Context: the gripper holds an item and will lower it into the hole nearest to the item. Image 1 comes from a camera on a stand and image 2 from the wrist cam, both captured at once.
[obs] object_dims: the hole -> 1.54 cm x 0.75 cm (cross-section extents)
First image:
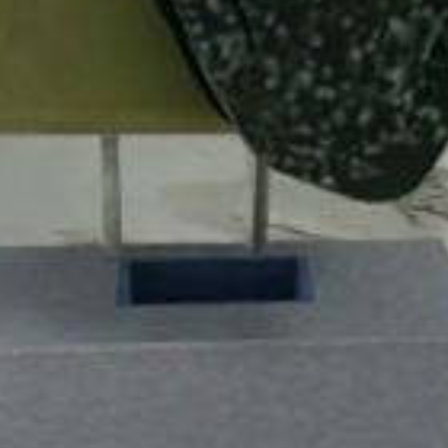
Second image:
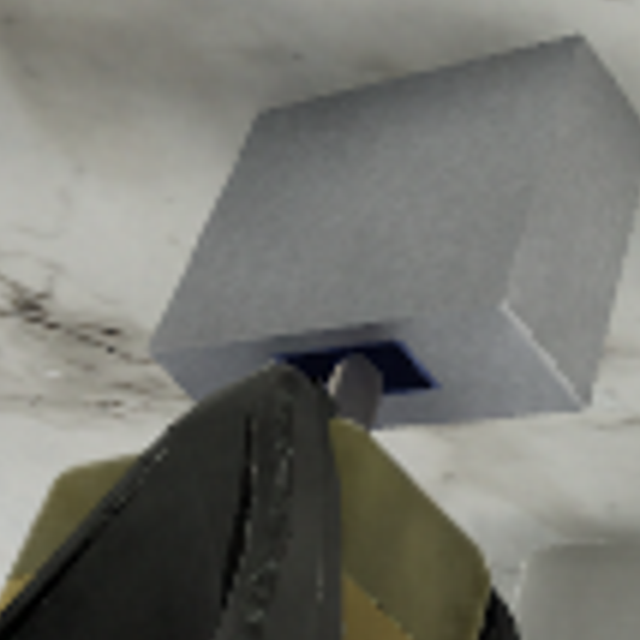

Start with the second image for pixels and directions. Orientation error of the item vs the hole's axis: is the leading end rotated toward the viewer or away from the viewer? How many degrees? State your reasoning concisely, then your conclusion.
Leading end at (319, 373)
10 mm back along its center line: (289, 455)
If it were straight, that would be at (287, 456)
The difference has a component of 1.8 px toward the viewer
At about 4.89 px/mm, that's 1.8 / 4.89 = 0.4 mm
Its tail end leans asin(0.4 / 10) = 2° that way, so its leading end points away from the viewer
Final answer: 2 degrees away

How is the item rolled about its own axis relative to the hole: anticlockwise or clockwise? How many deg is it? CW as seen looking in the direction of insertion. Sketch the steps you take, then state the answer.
Across its leading end, its midline runs from (303, 357) to (334, 388)
Matched to the hole, that would run from (305, 357) to (332, 389)
So it's rolled about 4° anticlockwise
Final answer: 4 degrees anticlockwise
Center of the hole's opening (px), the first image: (214, 280)
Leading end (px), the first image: (184, 253)
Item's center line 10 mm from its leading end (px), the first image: (184, 150)
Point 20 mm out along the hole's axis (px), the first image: (209, 66)
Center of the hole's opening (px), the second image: (355, 372)
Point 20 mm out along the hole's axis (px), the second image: (292, 546)
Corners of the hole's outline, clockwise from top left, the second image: (279, 357), (395, 342), (434, 387), (317, 400)
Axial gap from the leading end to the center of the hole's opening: 1.6 mm
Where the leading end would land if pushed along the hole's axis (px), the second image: (323, 360)
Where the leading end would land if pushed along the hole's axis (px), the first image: (185, 268)

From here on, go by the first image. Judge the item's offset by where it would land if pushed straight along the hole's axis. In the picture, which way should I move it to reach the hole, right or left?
right

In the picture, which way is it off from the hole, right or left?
left
